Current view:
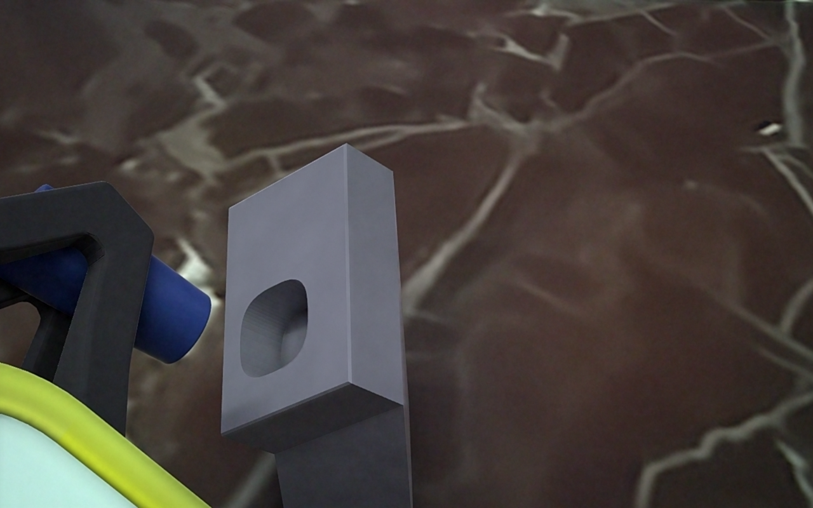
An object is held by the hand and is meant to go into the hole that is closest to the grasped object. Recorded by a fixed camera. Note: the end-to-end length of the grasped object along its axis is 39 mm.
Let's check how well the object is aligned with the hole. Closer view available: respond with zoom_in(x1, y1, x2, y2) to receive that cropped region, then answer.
zoom_in(60, 108, 460, 508)
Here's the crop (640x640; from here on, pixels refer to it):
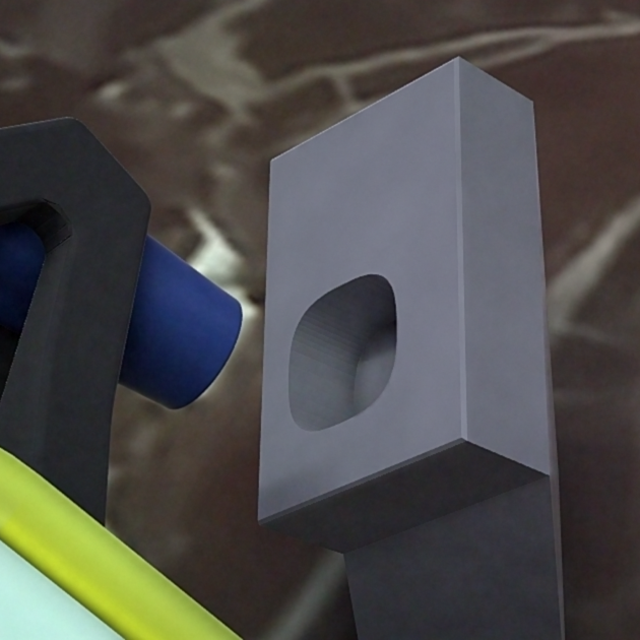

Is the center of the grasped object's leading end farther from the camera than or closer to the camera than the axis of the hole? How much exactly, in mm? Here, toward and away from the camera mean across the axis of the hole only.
closer, 11.8 mm

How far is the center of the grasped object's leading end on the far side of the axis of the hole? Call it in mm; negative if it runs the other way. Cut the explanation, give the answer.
-11.8

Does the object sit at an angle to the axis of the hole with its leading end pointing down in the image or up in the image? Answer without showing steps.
down

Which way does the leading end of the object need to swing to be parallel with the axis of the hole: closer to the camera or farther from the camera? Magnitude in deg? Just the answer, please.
farther, 12 degrees

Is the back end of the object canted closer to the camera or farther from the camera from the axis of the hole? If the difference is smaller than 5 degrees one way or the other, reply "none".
farther

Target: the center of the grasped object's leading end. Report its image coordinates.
(203, 354)

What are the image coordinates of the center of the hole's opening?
(341, 352)

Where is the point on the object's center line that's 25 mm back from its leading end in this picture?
(34, 252)

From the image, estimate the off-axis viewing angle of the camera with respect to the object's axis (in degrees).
68 degrees

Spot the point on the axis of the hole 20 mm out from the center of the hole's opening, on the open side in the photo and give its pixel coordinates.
(232, 304)

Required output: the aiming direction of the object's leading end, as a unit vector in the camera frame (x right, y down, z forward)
[0.71, 0.51, 0.48]

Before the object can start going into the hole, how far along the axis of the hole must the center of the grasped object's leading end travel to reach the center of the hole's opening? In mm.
29.0 mm

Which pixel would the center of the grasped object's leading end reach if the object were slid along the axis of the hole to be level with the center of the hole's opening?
(370, 423)

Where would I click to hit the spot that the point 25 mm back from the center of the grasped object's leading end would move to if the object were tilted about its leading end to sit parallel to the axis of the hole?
(37, 286)
